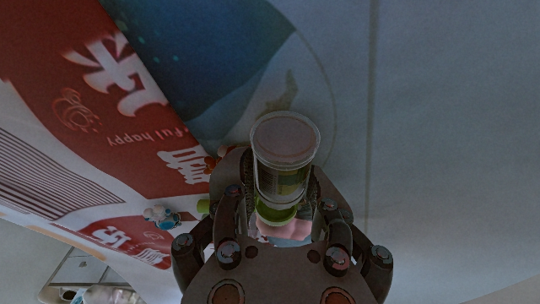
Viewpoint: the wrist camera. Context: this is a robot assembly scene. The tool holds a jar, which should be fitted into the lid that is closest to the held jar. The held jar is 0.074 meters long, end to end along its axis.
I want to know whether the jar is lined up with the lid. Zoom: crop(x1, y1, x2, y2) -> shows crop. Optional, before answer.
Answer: crop(180, 80, 350, 250)
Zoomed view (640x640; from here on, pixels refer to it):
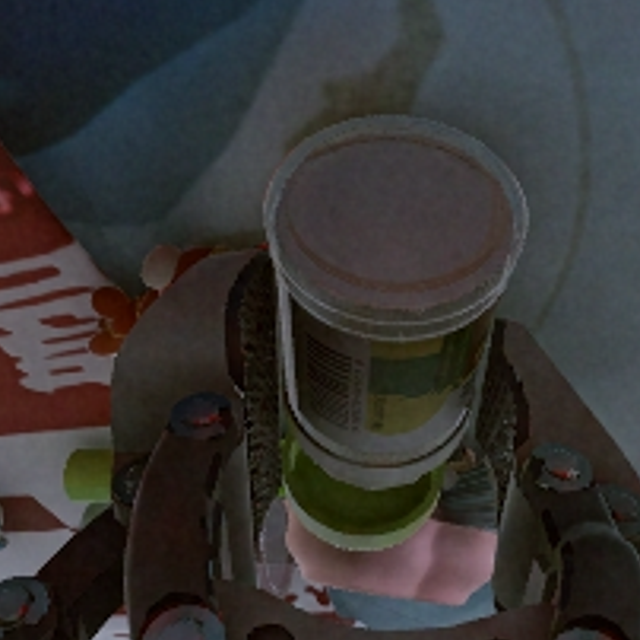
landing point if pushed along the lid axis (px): [369, 465]
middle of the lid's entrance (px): [363, 457]
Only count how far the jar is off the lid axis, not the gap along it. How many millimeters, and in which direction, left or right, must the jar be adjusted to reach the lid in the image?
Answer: 1.8 mm, left
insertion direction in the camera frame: [-0.02, 0.69, 0.72]
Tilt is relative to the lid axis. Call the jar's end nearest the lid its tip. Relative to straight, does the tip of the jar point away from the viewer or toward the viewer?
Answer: away
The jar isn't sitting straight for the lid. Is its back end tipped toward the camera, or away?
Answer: Toward
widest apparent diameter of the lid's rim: 146 px
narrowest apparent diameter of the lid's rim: 128 px
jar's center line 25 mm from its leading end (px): [380, 359]
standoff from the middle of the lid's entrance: 2.39 cm
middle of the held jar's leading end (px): [374, 414]
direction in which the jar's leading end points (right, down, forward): [-0.01, 0.61, 0.79]
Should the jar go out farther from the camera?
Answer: Yes
